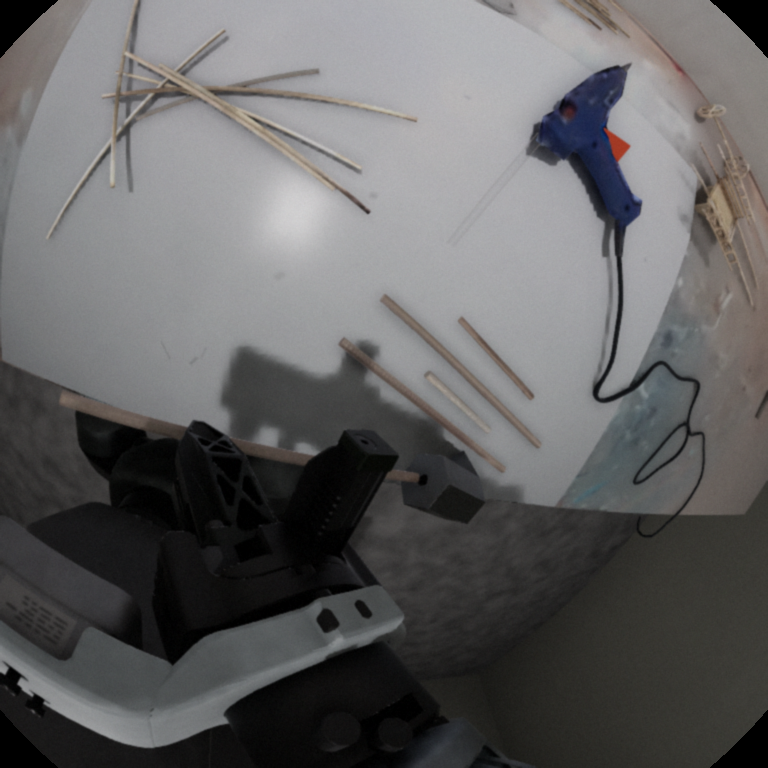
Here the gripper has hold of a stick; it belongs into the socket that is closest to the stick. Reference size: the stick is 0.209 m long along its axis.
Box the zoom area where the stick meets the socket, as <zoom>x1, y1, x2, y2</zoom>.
<zoom>350, 430, 450, 530</zoom>
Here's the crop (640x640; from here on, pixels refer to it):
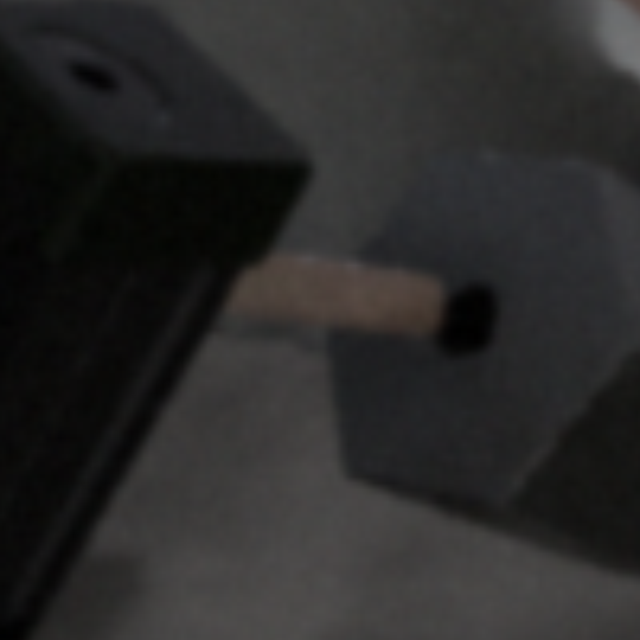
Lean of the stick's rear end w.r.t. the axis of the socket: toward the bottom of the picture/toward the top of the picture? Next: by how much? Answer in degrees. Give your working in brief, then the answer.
Leading end at (423, 306)
10 mm back along its center line: (354, 296)
If it were straight, that would be at (364, 277)
The difference has a component of 21.6 px toward the bottom of the picture
At about 9.76 px/mm, that's 21.6 / 9.76 = 2.2 mm
Its rear end leans asin(2.2 / 10) = 13° that way, so its leading end points toward the top of the picture
=> 13° down
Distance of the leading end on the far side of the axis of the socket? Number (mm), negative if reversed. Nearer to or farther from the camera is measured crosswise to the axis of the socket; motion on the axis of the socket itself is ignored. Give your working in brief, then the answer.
Leading end at (423, 306), socket at (466, 321)
Gap along the axis ≈ 6.7 mm
Pushed straight in, it lands at (460, 323)
Its miss has a component of 4.4 px to the far side
Scale that way ≈ 7.04 px/mm
Offset = 4.4 / 7.04 = 0.6 mm
=> 0.6
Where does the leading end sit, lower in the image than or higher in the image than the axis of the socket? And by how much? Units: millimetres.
0.5 mm lower
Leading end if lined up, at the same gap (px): (429, 303)
